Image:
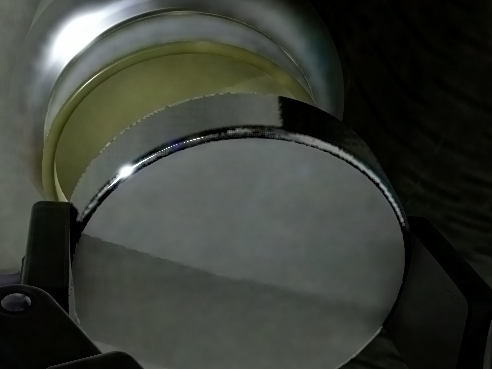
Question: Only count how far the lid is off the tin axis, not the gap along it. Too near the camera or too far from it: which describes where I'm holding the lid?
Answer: Too far from it.
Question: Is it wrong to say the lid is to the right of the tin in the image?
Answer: No
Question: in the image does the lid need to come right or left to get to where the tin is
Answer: left
